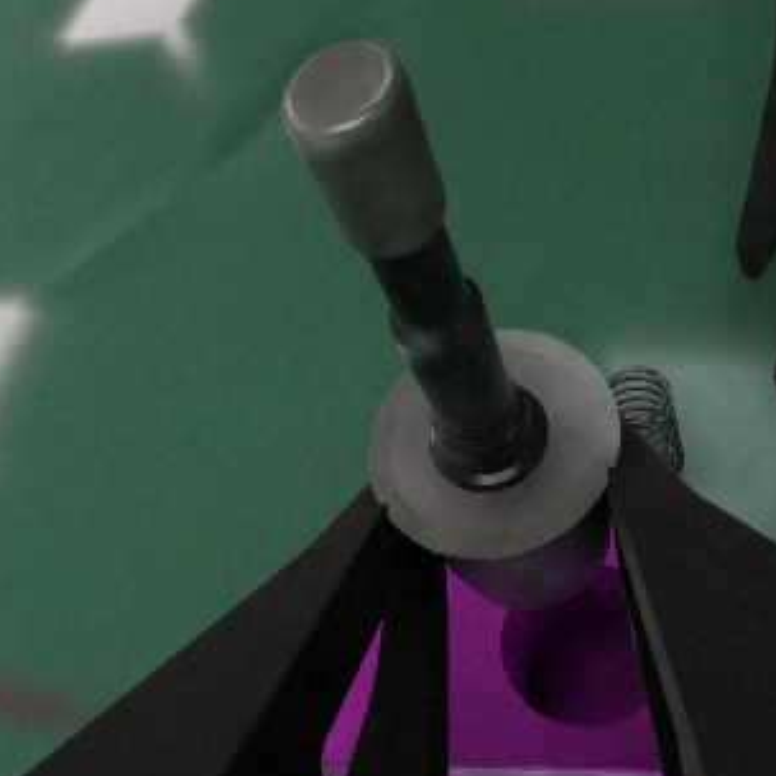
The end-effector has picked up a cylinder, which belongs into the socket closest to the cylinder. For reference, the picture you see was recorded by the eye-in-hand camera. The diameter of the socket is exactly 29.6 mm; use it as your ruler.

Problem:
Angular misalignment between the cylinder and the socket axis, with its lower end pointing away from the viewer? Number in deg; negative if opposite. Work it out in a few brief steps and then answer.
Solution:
Lower end at (529, 534)
50 mm back along its center line: (455, 359)
If it were straight, that would be at (453, 319)
The difference has a component of 36.7 px toward the viewer
At about 7.4 px/mm, that's 36.7 / 7.4 = 5.0 mm
Its back end leans asin(5.0 / 50) = 6° that way, so its lower end points away from the viewer
Answer: 6
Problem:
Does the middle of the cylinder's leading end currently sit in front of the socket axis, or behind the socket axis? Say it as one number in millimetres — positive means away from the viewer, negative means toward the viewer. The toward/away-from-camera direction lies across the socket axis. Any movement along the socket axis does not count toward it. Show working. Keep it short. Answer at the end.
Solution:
Lower end at (529, 534), socket at (584, 640)
Gap along the axis ≈ 24.7 mm
Pushed straight in, it lands at (551, 596)
Its miss has a component of 52.4 px away from the viewer
Scale that way ≈ 5.33 px/mm
Offset = 52.4 / 5.33 = 9.8 mm
Answer: 9.8
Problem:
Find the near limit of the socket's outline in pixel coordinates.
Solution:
(612, 722)
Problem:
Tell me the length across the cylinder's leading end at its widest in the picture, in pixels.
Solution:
159 px
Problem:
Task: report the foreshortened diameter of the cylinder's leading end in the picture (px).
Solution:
146 px
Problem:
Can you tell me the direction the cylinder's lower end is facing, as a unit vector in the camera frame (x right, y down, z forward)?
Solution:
[0.26, 0.36, 0.89]
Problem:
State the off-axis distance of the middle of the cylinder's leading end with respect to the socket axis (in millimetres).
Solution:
10.3 mm
